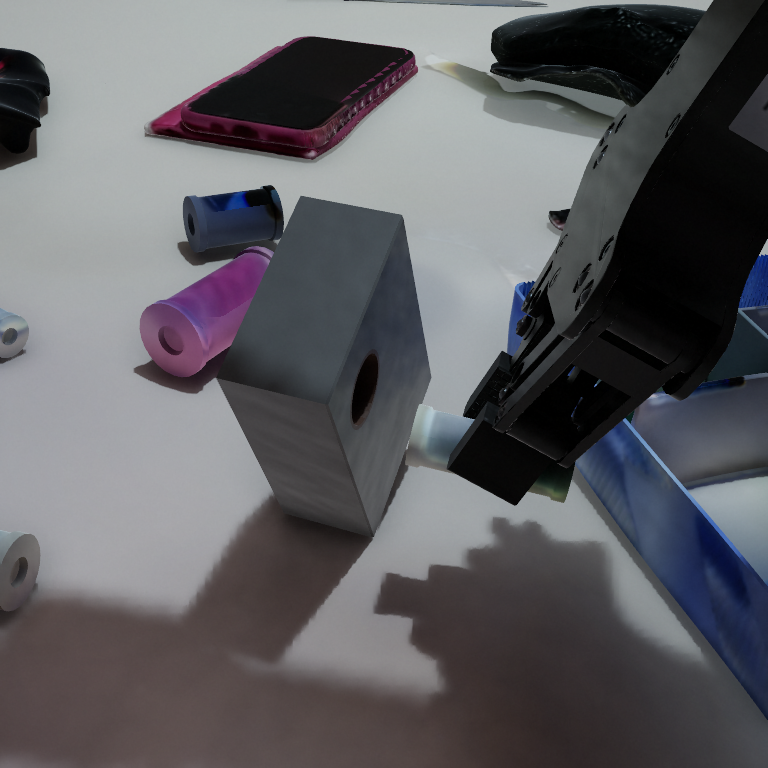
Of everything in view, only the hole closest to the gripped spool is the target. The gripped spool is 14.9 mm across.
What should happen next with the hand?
Tilt the gripped spool's back end 10° to the near side, pivoting on its leading end. Move the gripped spool 8 mm toward the top of the picture and 8 mm to the near side. Then slide it straight in.
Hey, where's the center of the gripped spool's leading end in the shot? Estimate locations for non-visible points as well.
[412, 434]
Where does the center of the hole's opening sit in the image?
[365, 389]
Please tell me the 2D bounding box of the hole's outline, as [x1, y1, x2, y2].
[351, 353, 378, 425]
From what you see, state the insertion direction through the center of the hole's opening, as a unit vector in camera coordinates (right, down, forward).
[-0.94, -0.22, 0.27]
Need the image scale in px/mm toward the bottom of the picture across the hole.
4.2
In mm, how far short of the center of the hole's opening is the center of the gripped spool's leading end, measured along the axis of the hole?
12 mm
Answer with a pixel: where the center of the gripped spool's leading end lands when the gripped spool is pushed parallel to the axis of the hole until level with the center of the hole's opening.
[367, 423]
